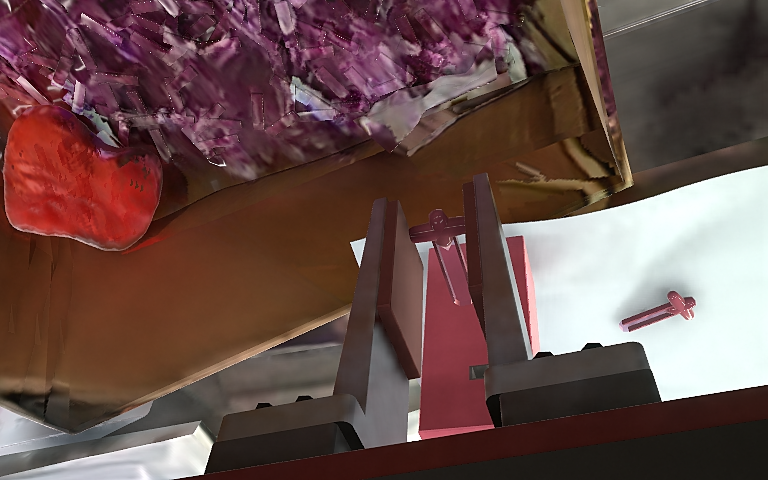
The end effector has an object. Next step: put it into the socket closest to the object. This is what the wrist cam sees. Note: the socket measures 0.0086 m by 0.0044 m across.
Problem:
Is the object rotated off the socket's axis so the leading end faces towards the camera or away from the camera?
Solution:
Towards

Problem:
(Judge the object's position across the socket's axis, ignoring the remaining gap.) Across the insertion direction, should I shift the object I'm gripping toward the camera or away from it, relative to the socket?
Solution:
I should shift it away from the camera.

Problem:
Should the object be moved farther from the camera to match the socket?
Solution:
Yes

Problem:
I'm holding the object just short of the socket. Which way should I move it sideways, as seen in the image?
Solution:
Left.

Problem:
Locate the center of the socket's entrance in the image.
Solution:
[485, 371]

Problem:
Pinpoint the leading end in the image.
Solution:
[465, 303]

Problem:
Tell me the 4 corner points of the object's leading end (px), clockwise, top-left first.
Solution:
[456, 302], [475, 299], [475, 303], [455, 307]

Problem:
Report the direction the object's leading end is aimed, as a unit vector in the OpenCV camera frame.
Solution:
[0.31, 0.80, 0.52]

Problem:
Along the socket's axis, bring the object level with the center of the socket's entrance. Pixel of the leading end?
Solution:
[489, 375]
